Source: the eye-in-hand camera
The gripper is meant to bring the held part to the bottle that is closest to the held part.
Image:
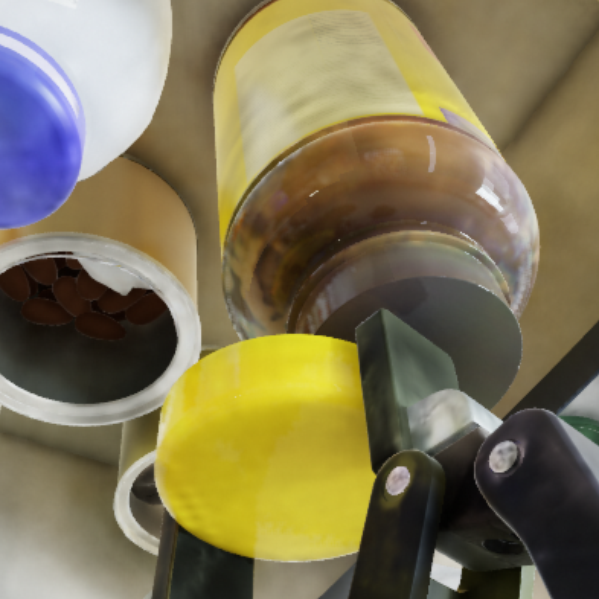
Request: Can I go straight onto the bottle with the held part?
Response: Not yet. Tilt the held part's rear end 6 deg to the right and 3 deg toward the viewer, pivoting on its leading end. Move the held part 28 mm to the right. Then guide it straight on.
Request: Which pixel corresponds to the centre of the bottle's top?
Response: (413, 370)
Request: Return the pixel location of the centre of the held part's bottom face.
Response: (293, 431)
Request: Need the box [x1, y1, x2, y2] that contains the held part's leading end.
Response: [160, 333, 426, 509]
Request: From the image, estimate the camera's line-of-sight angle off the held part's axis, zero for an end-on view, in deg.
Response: 50 deg
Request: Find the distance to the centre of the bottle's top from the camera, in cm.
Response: 17.5 cm
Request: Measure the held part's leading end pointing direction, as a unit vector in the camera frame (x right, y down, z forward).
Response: [-0.01, -0.69, 0.72]
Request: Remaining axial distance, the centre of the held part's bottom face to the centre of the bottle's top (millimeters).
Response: 10 mm
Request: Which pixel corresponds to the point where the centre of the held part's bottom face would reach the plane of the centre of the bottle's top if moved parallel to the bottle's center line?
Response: (288, 398)
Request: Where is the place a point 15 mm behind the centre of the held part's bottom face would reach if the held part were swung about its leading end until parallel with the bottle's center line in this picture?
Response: (301, 486)
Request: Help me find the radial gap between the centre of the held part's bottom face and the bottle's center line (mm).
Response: 28 mm
